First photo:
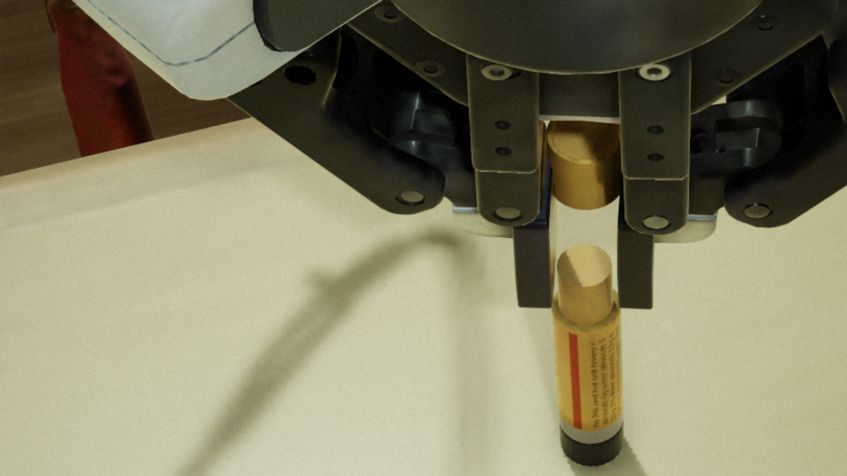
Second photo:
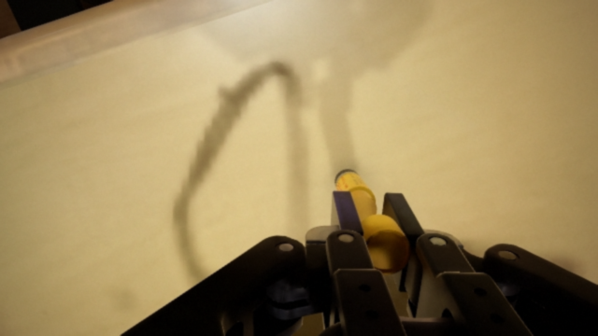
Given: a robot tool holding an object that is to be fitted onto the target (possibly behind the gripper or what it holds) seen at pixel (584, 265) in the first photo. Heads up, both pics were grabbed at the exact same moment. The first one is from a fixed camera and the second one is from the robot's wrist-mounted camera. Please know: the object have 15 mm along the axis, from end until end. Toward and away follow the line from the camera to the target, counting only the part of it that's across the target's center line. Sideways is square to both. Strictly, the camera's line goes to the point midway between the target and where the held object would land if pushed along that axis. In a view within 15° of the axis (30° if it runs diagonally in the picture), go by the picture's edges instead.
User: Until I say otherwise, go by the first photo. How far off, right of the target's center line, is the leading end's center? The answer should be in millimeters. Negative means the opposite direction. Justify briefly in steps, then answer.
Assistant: Leading end at [586, 180], target at [584, 265]
Gap along the axis ≈ 28.7 mm
Pushed straight on, it lands at [590, 271]
Its miss has a component of 5.6 px right
Scale that way ≈ 4.77 px/mm
Offset = 5.6 / 4.77 = 1.2 mm
Answer: 1.2
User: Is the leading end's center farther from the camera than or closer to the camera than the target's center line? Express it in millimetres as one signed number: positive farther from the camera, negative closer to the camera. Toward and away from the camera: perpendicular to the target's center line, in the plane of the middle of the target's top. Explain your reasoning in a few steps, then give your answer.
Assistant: The first photo: leading end at [586, 180], target at [584, 265]
The second photo: leading end at [377, 234], target at [363, 209]
Let g be the gap along the axis, d the offset away from the first photo's camera, and s the offset to the right in the first photo
s ≈ 1.2 mm
In the first photo it looks 16.9 mm out along the axis: 0.64 g + 0.77 d = 16.9
In the second photo it looks 10.0 mm out along the axis: 0.28 g - 0.86 d + 0.43 s = 10.0
Solving: g = 28.5 mm, d = -1.7 mm
Answer: -1.7
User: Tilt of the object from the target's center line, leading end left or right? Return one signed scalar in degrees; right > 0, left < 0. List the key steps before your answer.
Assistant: Leading end at [586, 180]
10 mm back along its center line: [585, 149]
If it were straight, that would be at [584, 146]
The difference has a component of 0.9 px right
At about 5.12 px/mm, that's 0.9 / 5.12 = 0.2 mm
Its tail end leans asin(0.2 / 10) = 1° that way, so its leading end points left
Answer: -1
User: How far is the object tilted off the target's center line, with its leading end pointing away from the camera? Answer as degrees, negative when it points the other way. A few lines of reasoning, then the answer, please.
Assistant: If it were straight, the object would be seen about 42° from end-on
It's seen about 38° from end-on
Its tail end leans 42 - 38 = 4° closer to the camera, so its leading end points farther from the camera
Answer: 4
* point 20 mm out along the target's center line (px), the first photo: [581, 203]
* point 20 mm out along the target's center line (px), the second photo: [370, 223]
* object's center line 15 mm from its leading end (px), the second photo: [386, 252]
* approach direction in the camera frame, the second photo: [0.02, -0.15, 0.99]
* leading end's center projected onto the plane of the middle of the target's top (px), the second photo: [365, 213]
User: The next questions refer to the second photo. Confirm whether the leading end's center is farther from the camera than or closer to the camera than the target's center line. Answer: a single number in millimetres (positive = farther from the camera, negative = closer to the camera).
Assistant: 2.1
